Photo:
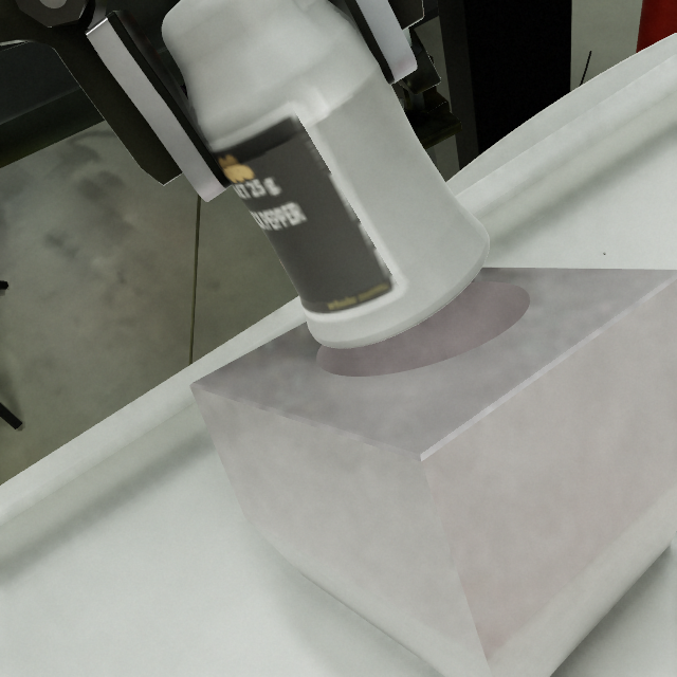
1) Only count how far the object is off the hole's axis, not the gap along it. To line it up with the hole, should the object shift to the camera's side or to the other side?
the camera's side

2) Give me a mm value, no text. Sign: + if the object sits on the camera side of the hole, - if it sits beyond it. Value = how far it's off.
-3.7

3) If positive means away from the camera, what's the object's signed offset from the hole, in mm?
+3.7 mm

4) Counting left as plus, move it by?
-1.8 mm

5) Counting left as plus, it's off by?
1.8 mm

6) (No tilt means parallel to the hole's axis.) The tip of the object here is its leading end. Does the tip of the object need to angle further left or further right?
Further left

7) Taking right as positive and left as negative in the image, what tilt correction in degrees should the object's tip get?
-12.2°

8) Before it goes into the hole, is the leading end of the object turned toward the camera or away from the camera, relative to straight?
away
